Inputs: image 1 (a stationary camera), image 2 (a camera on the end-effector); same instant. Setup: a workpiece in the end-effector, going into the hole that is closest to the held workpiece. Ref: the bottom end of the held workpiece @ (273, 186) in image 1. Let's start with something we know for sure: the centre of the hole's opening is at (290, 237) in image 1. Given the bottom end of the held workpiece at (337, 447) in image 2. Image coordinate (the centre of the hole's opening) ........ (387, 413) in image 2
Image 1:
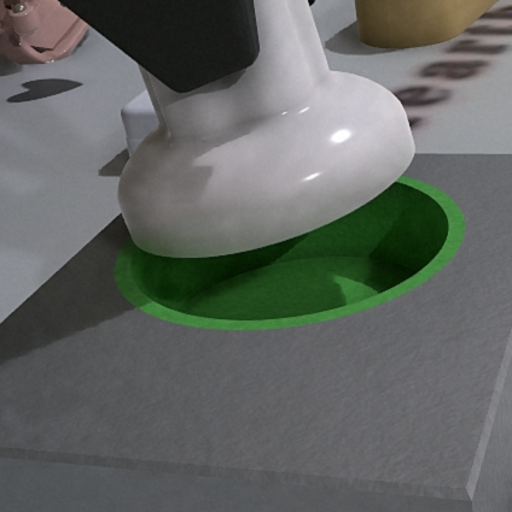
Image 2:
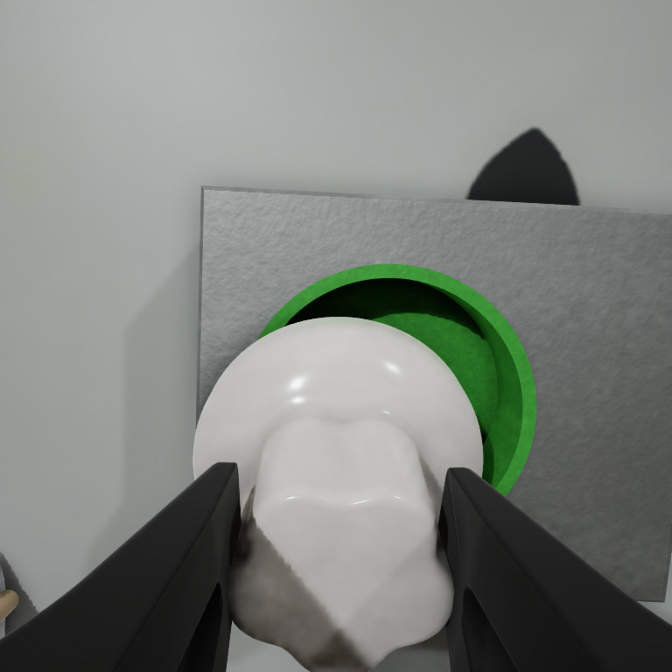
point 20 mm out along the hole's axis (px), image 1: (272, 123)
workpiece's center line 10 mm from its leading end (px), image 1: (255, 133)
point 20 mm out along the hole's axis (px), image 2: (397, 447)
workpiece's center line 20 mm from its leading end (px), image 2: (339, 511)
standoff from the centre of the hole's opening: 4.9 mm
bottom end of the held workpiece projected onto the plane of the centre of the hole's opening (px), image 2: (337, 439)
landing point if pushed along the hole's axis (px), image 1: (278, 212)
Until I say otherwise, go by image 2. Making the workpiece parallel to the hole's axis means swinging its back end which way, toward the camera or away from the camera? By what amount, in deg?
9.6° toward
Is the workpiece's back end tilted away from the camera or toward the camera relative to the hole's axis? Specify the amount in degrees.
9.6° away
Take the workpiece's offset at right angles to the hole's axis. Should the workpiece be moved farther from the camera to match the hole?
No
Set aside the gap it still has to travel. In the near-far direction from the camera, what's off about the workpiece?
It's too far from the camera.
